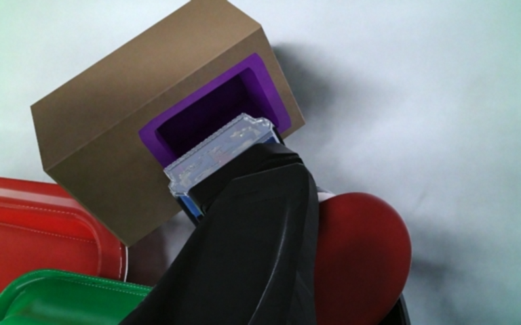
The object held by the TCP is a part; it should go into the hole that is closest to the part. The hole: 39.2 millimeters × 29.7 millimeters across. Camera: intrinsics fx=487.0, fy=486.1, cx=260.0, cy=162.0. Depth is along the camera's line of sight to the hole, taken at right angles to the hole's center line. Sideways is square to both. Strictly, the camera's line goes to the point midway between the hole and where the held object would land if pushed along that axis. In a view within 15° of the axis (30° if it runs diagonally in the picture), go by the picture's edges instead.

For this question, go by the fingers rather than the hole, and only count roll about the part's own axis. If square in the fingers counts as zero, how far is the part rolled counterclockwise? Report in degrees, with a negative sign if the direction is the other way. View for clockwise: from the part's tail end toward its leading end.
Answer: -7

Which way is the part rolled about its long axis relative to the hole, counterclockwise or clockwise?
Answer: clockwise

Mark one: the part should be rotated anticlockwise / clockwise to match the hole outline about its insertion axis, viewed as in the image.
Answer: anticlockwise

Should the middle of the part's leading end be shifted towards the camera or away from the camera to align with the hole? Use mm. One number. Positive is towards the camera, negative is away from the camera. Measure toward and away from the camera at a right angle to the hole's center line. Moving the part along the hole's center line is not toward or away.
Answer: 8.8

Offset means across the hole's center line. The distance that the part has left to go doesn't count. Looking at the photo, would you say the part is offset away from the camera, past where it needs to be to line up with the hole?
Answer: Yes

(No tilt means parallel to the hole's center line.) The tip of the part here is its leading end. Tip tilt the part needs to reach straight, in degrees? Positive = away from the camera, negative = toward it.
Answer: -12°

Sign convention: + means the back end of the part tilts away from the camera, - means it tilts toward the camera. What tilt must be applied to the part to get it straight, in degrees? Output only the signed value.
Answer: +12

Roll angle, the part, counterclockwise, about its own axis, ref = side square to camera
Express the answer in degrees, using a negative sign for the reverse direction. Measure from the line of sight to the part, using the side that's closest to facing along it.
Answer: -14

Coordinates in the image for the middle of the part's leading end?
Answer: [224, 171]

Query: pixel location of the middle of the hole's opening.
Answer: [220, 128]

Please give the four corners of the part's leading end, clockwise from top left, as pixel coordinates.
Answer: [162, 169], [243, 111], [278, 173], [205, 228]

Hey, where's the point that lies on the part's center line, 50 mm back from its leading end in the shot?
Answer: [295, 234]

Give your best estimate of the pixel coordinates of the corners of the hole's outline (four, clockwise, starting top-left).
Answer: [150, 131], [249, 64], [281, 125], [194, 186]

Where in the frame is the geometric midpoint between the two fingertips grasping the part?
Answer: [323, 236]

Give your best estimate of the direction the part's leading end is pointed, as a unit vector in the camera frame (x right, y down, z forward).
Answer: [-0.43, -0.31, 0.85]

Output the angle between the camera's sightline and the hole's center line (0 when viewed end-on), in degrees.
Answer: 37 degrees

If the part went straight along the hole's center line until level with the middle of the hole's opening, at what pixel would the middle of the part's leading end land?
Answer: [214, 157]

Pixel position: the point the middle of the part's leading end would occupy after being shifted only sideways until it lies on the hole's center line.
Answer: [231, 141]
